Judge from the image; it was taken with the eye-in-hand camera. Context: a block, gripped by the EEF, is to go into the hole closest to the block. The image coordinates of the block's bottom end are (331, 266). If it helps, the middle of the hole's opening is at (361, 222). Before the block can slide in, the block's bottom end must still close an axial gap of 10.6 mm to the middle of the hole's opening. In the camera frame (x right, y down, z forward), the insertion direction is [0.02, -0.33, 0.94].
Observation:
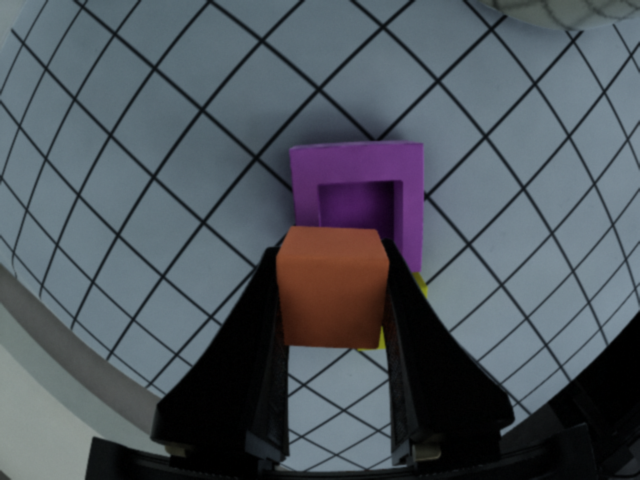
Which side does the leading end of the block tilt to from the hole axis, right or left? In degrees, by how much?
1.3° right
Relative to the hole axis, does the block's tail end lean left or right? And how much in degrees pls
1.3° left
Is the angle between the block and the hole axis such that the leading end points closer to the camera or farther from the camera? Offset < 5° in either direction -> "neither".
neither
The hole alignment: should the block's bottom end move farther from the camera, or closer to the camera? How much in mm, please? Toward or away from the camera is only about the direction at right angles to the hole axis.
13 mm closer
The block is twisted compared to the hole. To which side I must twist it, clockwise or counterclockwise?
Counterclockwise
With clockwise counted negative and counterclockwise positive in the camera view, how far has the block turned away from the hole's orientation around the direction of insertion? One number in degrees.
-5.4°
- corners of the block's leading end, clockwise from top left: (289, 225), (377, 228), (370, 303), (290, 300)
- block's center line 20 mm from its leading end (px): (331, 288)
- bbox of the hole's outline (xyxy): [316, 179, 402, 263]
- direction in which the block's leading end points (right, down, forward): [0.05, -0.31, 0.95]
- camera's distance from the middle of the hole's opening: 14.1 cm
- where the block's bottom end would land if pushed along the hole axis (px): (331, 256)
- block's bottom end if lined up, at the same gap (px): (364, 230)
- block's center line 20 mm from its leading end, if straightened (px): (332, 289)
